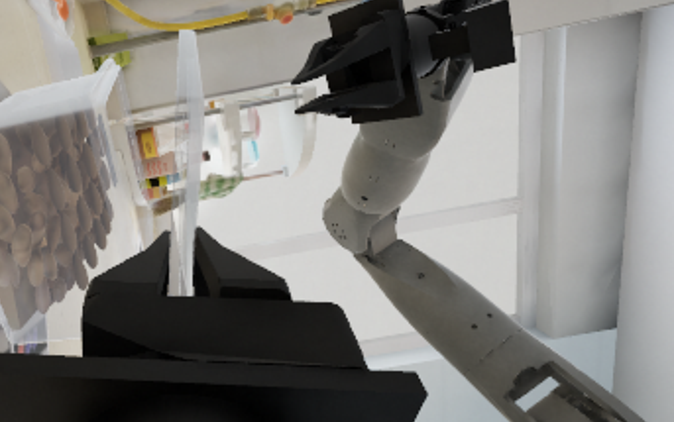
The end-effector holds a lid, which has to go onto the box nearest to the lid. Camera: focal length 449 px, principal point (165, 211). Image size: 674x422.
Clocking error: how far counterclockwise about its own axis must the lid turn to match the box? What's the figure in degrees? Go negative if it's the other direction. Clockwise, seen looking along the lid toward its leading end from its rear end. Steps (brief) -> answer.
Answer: Across its leading end, its midline runs from (170, 256) to (178, 53)
Matched to the box, that would run from (169, 263) to (178, 51)
So it's rolled about 7° counterclockwise
Answer: -7
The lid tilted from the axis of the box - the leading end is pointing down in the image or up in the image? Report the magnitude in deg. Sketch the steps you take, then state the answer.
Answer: Leading end at (173, 167)
10 mm back along its center line: (191, 168)
If it were straight, that would be at (190, 164)
The difference has a component of 3.9 px down in the image
At about 1.75 px/mm, that's 3.9 / 1.75 = 2.2 mm
Its rear end leans asin(2.2 / 10) = 13° that way, so its leading end points up in the image
Answer: 13 degrees up
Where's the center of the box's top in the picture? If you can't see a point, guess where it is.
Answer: (135, 178)
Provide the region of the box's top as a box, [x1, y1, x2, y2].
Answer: [101, 63, 158, 342]
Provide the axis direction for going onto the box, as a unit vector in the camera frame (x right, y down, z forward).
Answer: [-0.98, 0.18, 0.03]
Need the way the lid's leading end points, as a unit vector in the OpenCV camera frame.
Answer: [-1.00, -0.04, 0.02]
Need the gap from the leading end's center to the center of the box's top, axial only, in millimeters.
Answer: 23.9
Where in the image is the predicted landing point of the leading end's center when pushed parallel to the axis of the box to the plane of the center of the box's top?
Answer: (132, 175)
